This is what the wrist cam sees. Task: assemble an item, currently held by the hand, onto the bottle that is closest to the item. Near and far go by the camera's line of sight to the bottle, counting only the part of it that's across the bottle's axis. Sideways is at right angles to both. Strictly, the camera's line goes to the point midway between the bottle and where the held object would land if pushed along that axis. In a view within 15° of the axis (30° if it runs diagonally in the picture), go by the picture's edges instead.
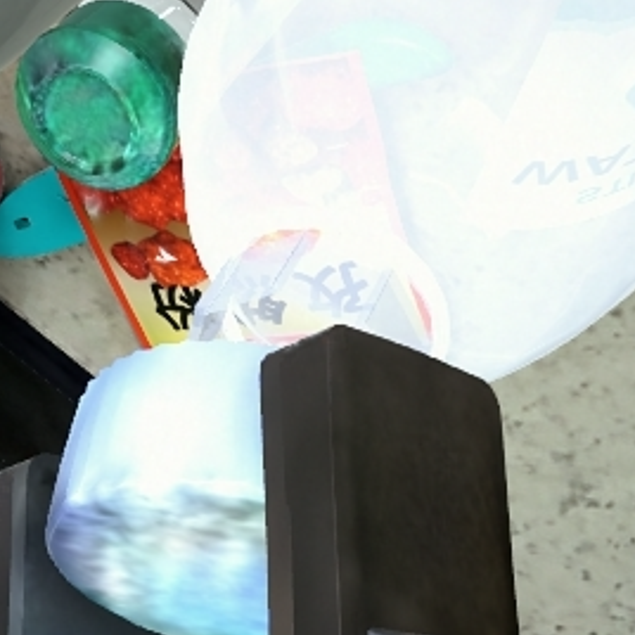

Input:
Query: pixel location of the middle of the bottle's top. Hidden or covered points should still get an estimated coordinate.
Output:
(289, 386)
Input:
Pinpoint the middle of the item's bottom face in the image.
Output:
(255, 444)
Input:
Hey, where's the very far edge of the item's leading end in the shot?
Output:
(204, 517)
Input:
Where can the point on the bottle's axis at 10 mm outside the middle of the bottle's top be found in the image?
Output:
(258, 441)
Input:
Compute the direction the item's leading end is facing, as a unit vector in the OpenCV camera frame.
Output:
[0.17, -0.82, 0.54]
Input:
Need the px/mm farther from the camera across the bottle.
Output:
6.5
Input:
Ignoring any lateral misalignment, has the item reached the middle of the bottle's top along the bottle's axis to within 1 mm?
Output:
no
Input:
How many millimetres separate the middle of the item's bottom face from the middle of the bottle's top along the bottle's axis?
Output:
25 mm
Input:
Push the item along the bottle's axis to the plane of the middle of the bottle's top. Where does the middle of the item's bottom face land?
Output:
(338, 298)
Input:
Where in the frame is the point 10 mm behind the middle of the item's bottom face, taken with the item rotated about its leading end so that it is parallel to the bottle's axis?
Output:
(215, 516)
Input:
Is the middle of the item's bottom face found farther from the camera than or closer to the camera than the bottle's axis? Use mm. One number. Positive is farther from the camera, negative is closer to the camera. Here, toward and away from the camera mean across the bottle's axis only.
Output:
-14
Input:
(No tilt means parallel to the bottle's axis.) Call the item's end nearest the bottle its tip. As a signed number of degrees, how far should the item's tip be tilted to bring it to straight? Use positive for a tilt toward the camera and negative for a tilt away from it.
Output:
-12°
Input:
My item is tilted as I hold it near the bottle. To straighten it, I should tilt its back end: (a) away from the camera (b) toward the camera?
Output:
b
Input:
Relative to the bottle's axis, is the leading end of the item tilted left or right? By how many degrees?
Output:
15° left
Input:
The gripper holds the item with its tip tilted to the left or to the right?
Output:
The tip is tilted to the left.
